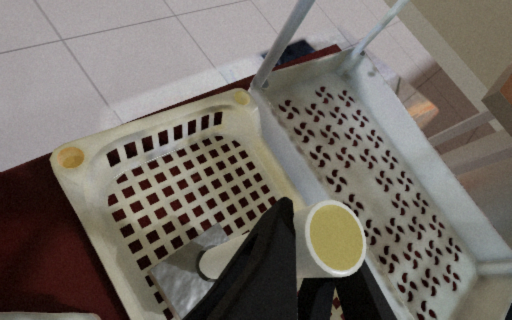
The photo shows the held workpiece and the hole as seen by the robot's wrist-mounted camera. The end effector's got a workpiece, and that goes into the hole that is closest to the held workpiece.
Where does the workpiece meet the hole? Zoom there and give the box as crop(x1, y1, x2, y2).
crop(140, 210, 240, 310)
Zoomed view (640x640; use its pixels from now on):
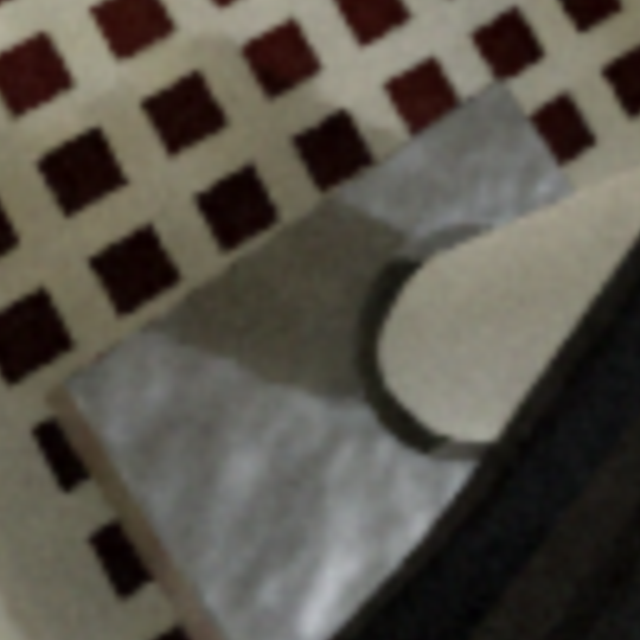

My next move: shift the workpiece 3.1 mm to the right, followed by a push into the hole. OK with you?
Yes. It's already straight, so go ahead.
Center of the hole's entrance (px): (467, 340)
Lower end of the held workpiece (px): (445, 347)
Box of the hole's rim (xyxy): [354, 223, 575, 463]
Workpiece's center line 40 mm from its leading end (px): (549, 324)
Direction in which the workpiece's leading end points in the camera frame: [-0.38, 0.38, 0.84]

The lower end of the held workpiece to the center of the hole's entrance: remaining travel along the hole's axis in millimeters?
Can't tell exactly from nearly end-on: roughly 0 to 15 mm. A look from the side would help.
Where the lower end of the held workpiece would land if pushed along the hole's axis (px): (439, 348)
